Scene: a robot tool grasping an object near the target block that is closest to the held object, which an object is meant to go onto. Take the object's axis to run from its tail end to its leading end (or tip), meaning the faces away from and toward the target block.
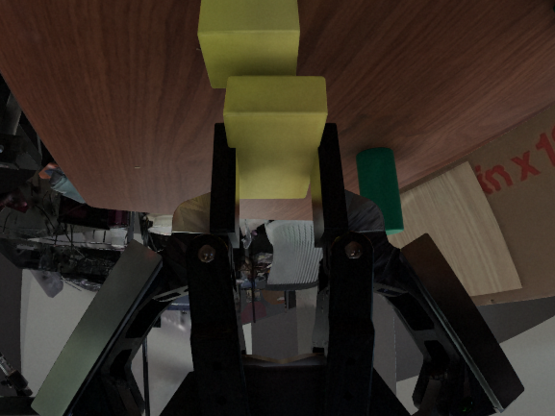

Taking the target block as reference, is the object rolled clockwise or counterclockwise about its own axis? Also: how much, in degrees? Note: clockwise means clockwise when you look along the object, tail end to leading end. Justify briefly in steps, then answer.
Across its leading end, its midline runs from (234, 130) to (313, 129)
Matched to the target block, that would run from (234, 130) to (313, 129)
So it's rolled about 0°
Answer: 0°
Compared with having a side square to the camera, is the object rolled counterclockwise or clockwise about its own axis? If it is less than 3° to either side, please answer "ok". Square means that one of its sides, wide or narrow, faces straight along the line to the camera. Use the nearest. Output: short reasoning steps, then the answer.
Across its leading end, its midline runs from (234, 130) to (313, 129)
Square to the camera, that would run from (234, 131) to (314, 128)
So it's rolled about 2° clockwise
Answer: ok
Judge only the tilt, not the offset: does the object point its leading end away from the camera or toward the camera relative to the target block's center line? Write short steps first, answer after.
Leading end at (274, 129)
10 mm back along its center line: (274, 154)
If it were straight, that would be at (275, 155)
The difference has a component of 1.4 px toward the camera
At about 1.03 px/mm, that's 1.4 / 1.03 = 1.4 mm
Its tail end leans asin(1.4 / 10) = 8° that way, so its leading end points away from the camera
Answer: Away
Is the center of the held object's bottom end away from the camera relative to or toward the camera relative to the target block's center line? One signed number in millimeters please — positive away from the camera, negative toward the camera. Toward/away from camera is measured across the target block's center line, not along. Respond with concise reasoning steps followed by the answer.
Leading end at (274, 129), target block at (250, 64)
Gap along the axis ≈ 9.0 mm
Pushed straight on, it lands at (273, 108)
Its miss has a component of 43.9 px away from the camera
Scale that way ≈ 1.55 px/mm
Offset = 43.9 / 1.55 = 28.3 mm
Answer: 28.3
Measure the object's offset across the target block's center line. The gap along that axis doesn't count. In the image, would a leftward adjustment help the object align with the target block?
Yes
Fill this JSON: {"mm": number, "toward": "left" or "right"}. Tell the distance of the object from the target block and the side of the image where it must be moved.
{"mm": 7.2, "toward": "left"}
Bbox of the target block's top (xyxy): [196, 32, 302, 90]
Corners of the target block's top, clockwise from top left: (196, 34), (302, 32), (295, 88), (209, 90)
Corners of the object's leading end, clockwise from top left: (227, 74), (325, 74), (305, 167), (238, 168)
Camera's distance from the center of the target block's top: 11.1 cm
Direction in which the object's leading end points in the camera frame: [-0.02, -0.85, 0.53]
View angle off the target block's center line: 55°
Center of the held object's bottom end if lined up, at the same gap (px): (250, 89)
